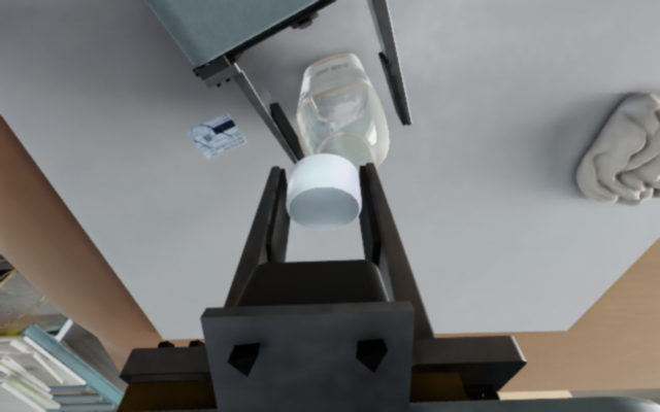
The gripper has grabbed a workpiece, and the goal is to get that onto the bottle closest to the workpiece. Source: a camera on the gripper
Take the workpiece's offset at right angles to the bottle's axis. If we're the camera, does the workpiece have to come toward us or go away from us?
away from us
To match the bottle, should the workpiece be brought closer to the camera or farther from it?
Farther
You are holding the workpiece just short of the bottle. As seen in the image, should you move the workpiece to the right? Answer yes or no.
Yes
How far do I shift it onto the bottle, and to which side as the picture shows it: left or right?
13.2 mm to the right
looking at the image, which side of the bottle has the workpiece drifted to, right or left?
left
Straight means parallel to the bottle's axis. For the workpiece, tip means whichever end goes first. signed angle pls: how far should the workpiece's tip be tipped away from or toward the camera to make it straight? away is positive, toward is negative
+13°
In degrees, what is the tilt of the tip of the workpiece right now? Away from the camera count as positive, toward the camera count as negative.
-13°
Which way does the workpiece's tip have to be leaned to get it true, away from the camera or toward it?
Away
